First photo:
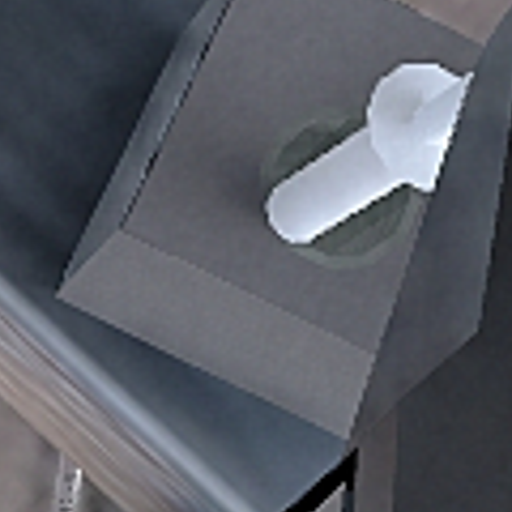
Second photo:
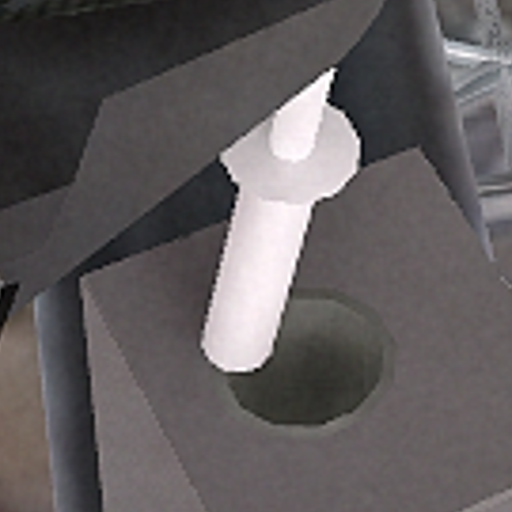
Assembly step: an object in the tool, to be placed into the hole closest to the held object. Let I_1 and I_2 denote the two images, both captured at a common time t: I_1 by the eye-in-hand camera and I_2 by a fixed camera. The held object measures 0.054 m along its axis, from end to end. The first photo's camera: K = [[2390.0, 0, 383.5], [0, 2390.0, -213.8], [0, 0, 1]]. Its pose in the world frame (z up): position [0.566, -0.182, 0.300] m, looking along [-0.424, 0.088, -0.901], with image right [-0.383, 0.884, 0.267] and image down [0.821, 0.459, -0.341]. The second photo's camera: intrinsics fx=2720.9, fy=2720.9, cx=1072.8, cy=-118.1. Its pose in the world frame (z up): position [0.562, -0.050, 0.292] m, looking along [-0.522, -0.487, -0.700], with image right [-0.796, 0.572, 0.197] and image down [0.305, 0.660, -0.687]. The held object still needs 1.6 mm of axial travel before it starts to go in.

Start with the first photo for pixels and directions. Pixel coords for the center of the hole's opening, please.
(341, 185)

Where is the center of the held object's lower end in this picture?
(296, 211)

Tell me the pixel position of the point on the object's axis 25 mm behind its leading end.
(432, 122)

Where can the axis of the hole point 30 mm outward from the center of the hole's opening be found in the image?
(453, 99)

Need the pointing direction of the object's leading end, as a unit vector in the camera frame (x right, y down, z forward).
[-0.40, 0.39, 0.83]

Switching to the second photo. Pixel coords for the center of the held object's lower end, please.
(237, 342)

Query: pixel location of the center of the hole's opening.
(304, 361)

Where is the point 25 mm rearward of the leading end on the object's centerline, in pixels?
(291, 138)

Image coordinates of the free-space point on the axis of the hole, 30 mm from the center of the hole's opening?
(303, 97)

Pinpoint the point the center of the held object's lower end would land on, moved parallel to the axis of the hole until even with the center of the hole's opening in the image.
(237, 355)

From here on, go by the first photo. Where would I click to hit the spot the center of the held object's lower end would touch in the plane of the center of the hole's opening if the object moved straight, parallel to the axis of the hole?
(291, 214)

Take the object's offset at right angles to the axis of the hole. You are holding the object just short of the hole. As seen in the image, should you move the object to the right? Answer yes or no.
Yes

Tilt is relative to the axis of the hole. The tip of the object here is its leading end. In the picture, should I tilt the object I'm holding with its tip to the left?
No

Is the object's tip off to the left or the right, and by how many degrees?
The left, 8°

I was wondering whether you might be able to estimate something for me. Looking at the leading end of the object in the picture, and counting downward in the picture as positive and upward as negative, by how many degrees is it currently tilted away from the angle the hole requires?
+4°

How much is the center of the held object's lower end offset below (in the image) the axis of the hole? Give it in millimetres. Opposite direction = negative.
+2.5

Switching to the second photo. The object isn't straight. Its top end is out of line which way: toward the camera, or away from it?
toward

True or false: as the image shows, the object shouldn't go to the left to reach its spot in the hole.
True

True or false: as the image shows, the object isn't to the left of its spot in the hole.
False
